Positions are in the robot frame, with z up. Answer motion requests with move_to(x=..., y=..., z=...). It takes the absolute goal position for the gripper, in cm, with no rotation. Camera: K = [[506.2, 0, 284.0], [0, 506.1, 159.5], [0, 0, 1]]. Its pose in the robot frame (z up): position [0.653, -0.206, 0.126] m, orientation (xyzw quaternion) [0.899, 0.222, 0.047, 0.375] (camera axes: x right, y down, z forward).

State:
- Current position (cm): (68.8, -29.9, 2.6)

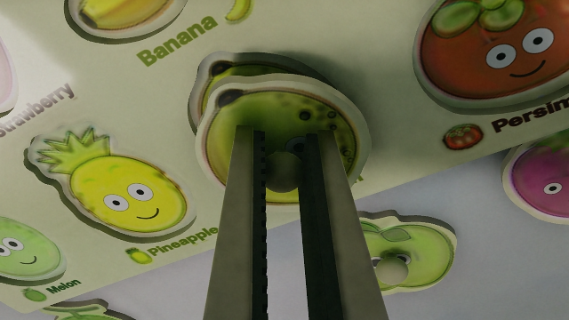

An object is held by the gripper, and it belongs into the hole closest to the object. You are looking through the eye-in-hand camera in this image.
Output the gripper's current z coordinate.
2.6
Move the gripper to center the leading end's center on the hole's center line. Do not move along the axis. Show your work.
Now at (68.8, -29.9, 2.6)
Move by (-0.4, -0.4, 0.0)
x: 68.8 - 0.4 = 68.4
y: -29.9 - 0.4 = -30.3
z: 2.6 + 0.0 = 2.6
Answer: move_to(x=68.4, y=-30.3, z=2.6)
